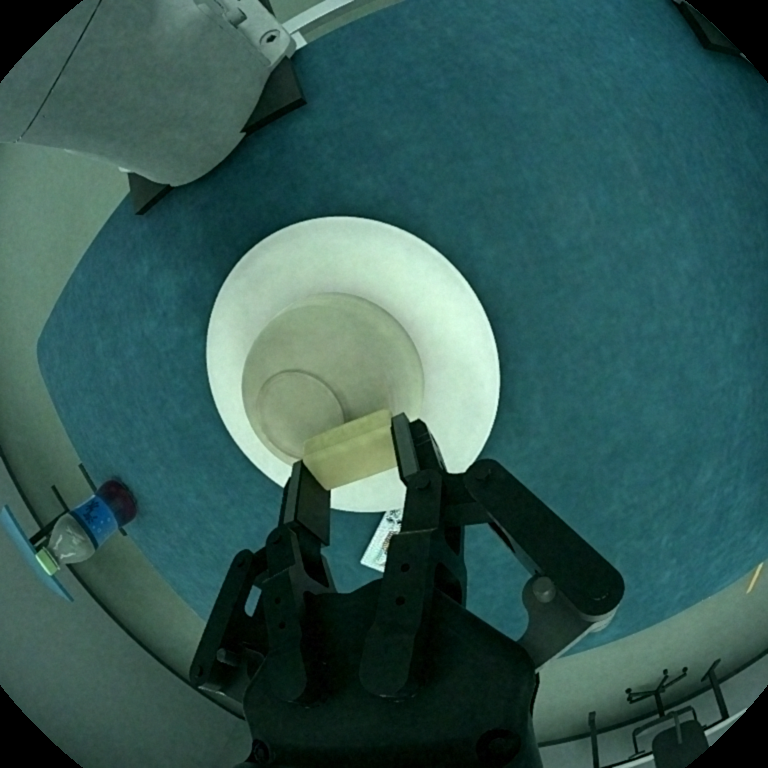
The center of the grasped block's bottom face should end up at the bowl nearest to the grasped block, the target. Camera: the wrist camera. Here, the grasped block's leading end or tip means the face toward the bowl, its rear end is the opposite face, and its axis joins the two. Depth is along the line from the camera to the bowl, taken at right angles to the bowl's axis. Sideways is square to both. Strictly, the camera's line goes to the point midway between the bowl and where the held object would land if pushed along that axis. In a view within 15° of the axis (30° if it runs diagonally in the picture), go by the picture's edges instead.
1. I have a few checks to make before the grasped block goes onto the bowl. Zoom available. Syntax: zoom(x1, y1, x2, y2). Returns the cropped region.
zoom(190, 240, 570, 620)
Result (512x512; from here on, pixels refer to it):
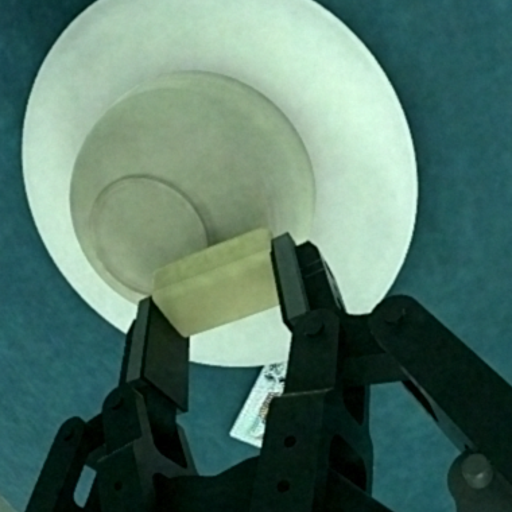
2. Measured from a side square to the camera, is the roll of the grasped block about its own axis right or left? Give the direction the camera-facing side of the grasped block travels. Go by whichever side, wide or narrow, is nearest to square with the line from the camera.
left
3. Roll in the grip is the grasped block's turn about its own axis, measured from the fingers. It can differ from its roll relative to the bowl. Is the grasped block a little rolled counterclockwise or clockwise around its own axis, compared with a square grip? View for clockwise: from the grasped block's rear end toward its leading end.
clockwise
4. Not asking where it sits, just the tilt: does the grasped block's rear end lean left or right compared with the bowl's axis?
right
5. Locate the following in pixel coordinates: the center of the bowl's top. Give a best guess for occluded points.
(146, 240)
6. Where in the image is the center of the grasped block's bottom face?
(221, 268)
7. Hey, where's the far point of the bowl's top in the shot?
(117, 281)
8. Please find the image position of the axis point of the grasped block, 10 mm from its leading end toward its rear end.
(223, 289)
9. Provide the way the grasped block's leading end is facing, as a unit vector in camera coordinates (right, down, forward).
[-0.13, -0.56, 0.82]
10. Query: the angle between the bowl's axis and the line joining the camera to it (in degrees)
36
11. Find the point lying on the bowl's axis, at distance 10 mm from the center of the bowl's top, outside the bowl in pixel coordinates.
(134, 251)
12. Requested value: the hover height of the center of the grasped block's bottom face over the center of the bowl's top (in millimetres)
7.4
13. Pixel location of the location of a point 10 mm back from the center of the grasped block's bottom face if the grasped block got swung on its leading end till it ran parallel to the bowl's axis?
(213, 283)
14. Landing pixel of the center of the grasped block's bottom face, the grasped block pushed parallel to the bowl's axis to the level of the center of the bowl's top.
(227, 259)
